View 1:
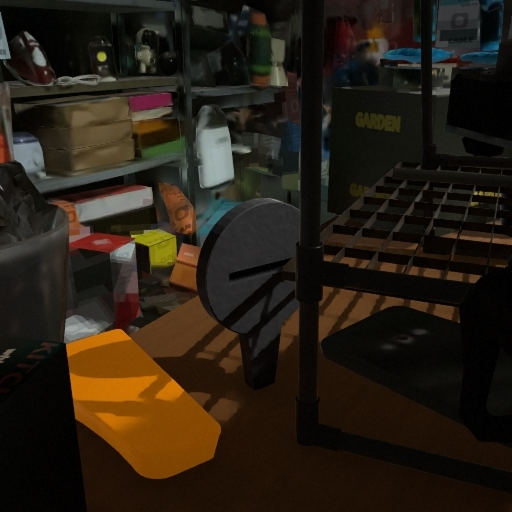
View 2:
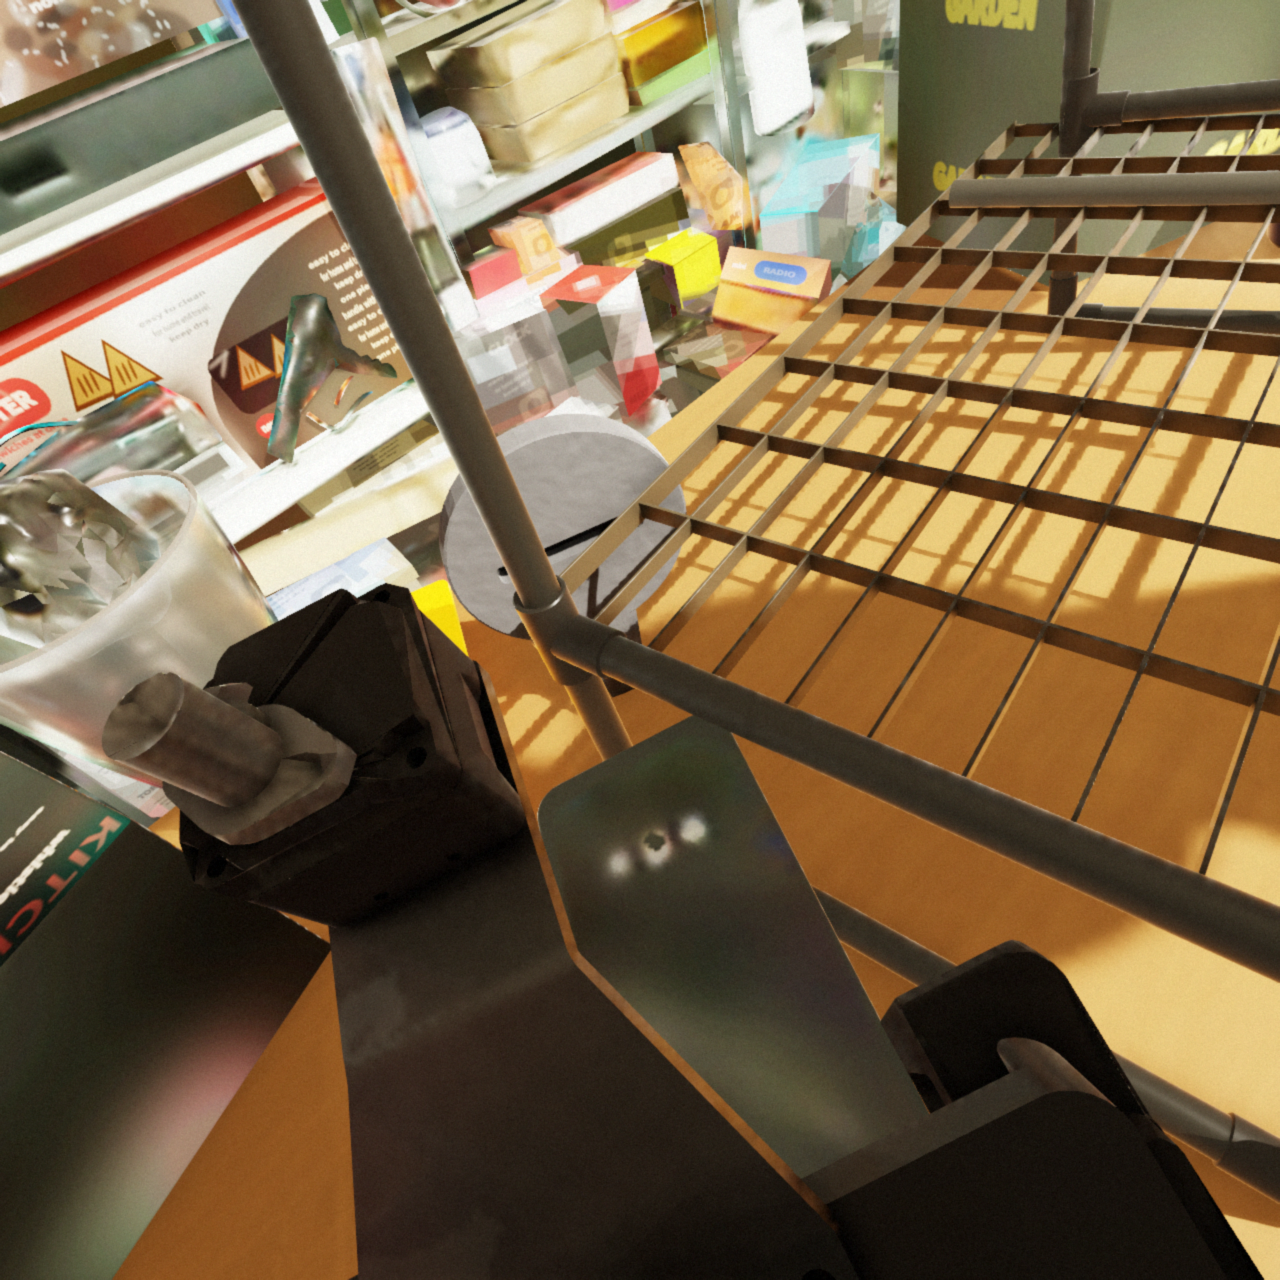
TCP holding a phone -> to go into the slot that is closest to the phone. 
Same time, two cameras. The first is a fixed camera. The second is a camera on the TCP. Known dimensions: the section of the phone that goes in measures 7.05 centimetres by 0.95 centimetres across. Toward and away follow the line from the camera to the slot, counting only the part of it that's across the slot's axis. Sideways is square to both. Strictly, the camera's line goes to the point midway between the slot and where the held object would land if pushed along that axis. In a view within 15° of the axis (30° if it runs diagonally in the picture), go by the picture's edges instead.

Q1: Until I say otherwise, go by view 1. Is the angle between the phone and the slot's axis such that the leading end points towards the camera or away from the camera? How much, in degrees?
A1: 7 degrees away
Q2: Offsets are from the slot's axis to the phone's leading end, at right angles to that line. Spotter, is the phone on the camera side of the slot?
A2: Yes
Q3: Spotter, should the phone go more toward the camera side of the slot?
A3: No
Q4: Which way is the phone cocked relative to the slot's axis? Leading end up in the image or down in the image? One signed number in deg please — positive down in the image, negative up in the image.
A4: 5
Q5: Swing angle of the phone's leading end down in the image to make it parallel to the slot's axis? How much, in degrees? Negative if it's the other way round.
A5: -5
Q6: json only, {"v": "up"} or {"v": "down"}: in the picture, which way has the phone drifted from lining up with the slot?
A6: {"v": "down"}
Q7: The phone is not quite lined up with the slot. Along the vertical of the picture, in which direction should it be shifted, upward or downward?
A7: Upward
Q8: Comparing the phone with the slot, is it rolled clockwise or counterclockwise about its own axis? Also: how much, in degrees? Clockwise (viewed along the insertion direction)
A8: 8 degrees counterclockwise
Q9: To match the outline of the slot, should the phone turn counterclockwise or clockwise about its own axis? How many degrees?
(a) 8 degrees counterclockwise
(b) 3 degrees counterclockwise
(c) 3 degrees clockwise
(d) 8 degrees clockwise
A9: d
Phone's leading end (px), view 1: (357, 327)
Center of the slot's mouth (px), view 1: (265, 270)
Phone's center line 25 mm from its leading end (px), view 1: (384, 338)
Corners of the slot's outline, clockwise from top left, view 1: (229, 273), (299, 255), (299, 267), (229, 285)
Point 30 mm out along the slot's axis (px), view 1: (288, 281)
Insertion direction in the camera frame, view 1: [-0.58, -0.28, 0.77]
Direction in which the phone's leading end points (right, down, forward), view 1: [-0.52, -0.15, 0.84]
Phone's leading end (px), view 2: (628, 756)
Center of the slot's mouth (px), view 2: (571, 546)
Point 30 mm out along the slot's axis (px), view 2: (591, 585)
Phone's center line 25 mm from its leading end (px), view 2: (647, 811)
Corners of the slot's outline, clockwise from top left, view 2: (495, 569), (639, 506), (644, 523), (504, 585)
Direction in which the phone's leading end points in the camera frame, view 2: [-0.25, -0.57, 0.78]
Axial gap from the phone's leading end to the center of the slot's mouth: 120 mm
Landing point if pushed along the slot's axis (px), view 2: (540, 557)
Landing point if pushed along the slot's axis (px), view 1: (250, 272)
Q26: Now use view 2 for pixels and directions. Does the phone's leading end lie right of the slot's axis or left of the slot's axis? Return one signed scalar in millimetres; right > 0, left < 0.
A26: -15
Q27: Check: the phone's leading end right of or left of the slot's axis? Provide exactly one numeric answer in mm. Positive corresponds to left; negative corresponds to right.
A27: 15
